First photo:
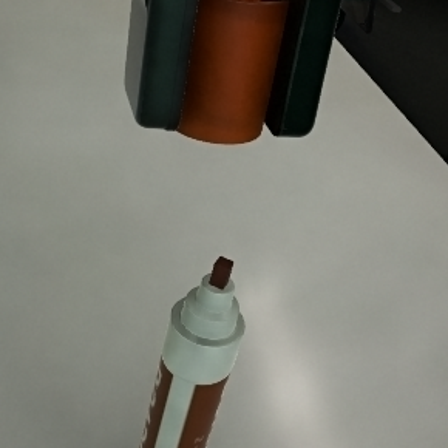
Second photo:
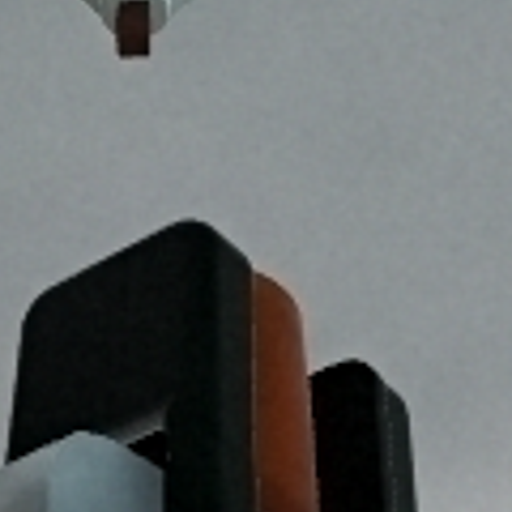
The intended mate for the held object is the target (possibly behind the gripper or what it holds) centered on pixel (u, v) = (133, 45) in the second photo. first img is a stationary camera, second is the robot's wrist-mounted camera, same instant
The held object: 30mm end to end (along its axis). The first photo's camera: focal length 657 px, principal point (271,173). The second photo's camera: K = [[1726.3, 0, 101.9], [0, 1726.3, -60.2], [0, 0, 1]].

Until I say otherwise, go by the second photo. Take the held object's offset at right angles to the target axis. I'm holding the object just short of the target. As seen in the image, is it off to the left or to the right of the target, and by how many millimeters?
To the right, 7.6 mm

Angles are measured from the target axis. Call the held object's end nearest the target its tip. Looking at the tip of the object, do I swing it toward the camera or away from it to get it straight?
Away

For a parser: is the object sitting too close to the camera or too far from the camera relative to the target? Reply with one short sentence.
It is too far from the camera.
